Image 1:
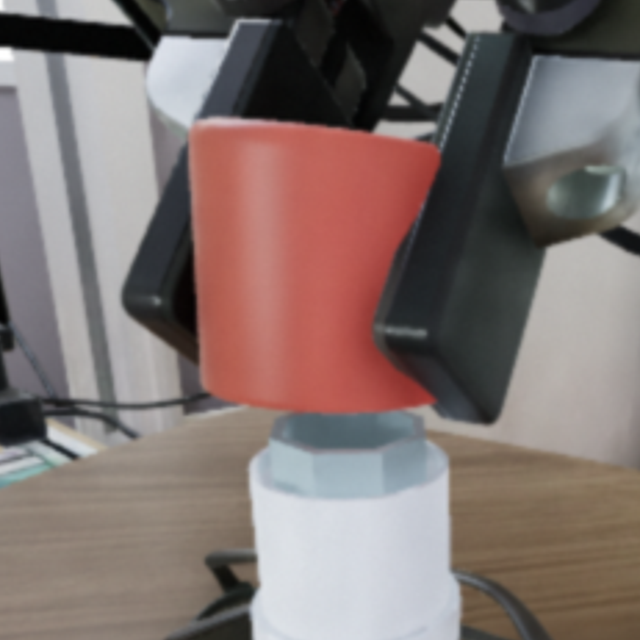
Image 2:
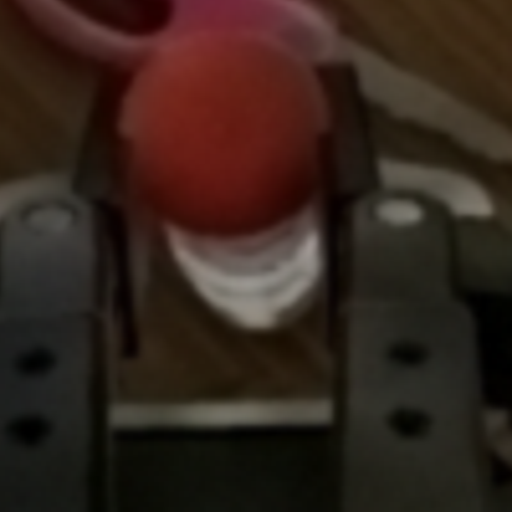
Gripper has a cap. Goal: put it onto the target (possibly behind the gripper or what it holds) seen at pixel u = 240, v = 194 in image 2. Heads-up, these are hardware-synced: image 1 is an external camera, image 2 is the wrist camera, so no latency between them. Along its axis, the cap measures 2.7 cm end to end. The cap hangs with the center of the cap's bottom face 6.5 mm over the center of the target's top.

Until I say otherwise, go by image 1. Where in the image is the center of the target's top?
[350, 426]

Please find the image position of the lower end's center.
[332, 386]

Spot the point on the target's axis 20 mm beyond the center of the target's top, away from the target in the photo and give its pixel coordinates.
[341, 258]

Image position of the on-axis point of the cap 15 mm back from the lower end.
[329, 249]

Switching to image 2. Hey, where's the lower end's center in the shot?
[231, 154]

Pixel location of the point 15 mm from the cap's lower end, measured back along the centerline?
[228, 141]

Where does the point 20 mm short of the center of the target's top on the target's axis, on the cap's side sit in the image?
[234, 166]

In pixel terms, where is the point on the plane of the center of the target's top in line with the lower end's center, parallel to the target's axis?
[233, 163]

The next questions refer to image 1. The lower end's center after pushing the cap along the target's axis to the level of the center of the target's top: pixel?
[335, 439]

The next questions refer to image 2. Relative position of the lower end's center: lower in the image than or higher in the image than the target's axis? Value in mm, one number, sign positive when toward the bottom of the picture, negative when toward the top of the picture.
-4.5

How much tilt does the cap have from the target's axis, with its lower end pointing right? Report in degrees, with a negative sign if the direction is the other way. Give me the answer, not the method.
-1

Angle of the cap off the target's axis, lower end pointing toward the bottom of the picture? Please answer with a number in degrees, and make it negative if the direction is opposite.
-6

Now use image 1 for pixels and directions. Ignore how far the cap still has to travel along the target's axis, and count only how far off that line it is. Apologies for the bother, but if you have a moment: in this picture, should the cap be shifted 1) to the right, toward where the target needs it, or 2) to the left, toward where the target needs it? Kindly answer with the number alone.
1

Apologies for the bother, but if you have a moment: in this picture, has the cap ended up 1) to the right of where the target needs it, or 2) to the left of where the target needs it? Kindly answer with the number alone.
2
